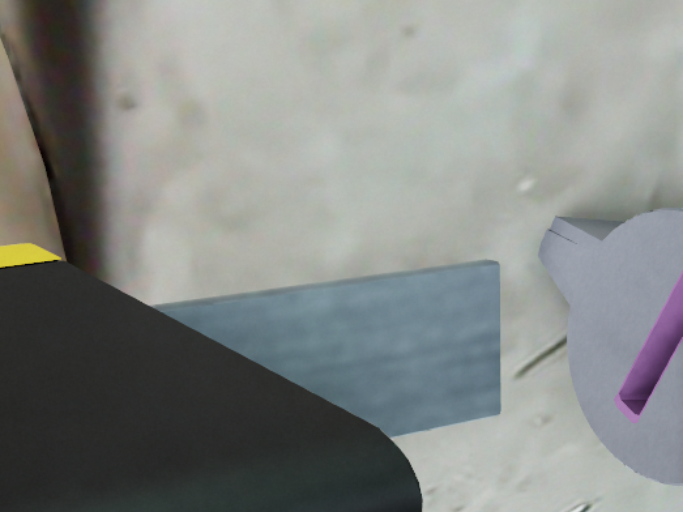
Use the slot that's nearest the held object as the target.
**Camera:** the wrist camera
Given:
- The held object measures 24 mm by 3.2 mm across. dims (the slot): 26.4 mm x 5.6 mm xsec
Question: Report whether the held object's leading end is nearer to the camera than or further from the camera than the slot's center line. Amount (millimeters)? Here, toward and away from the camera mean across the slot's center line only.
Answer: 2.6 mm nearer

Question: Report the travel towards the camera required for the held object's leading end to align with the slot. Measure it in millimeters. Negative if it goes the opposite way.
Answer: -2.6

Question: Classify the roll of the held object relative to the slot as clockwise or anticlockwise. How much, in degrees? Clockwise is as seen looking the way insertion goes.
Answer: 25° anticlockwise

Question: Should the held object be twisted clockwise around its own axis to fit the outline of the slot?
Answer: yes

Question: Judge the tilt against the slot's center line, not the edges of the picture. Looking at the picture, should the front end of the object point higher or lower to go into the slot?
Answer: lower

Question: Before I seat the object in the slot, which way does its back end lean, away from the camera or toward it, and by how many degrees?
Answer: Toward the camera, by 2 degrees.

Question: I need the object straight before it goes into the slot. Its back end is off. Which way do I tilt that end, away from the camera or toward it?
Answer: Away from the camera.
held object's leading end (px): (495, 337)
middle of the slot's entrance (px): (661, 344)
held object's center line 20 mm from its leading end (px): (385, 356)
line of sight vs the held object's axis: 51°
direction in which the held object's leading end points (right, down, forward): [0.91, -0.10, 0.40]
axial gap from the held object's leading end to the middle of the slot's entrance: 35.3 mm
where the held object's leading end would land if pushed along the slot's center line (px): (673, 341)
